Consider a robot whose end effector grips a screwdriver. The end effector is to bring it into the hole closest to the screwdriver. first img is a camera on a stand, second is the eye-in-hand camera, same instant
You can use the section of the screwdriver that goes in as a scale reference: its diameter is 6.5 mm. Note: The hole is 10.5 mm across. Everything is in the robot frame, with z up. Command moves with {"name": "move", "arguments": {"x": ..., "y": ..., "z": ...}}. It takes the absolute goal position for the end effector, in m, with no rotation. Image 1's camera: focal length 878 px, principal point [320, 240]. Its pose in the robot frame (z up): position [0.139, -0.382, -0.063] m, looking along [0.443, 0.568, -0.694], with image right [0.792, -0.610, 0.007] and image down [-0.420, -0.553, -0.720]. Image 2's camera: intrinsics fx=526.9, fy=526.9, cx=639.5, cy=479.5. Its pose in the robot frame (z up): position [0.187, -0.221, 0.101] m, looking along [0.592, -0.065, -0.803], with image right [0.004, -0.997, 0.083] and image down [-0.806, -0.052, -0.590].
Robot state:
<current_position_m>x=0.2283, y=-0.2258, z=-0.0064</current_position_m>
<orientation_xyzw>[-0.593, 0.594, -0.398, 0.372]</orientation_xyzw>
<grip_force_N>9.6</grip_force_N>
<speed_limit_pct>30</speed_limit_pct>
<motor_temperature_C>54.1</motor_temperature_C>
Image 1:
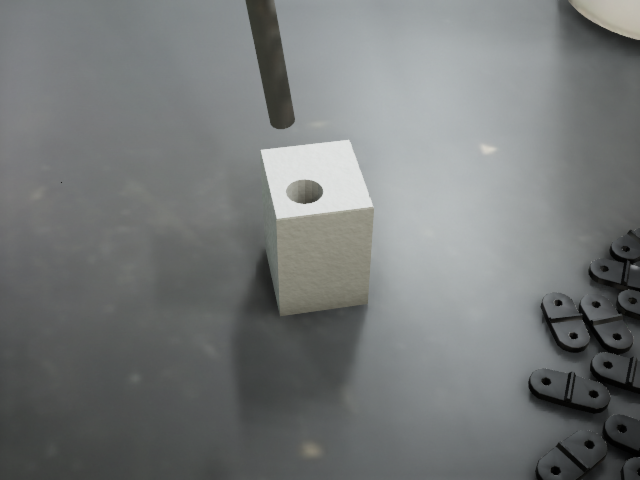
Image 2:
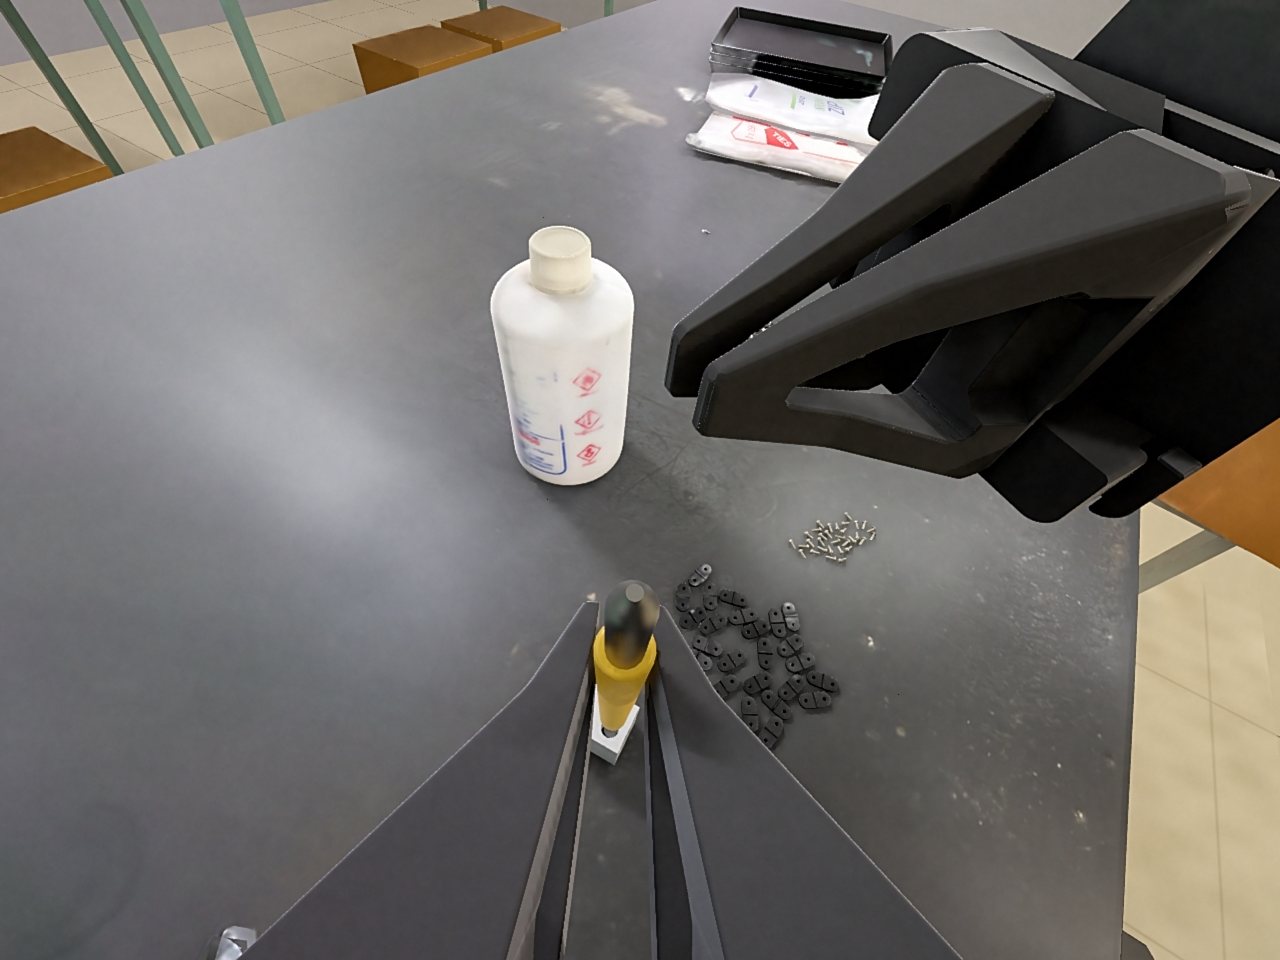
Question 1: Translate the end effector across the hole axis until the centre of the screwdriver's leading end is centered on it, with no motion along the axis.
{"name": "move", "arguments": {"x": 0.2349, "y": -0.2262, "z": -0.0064}}
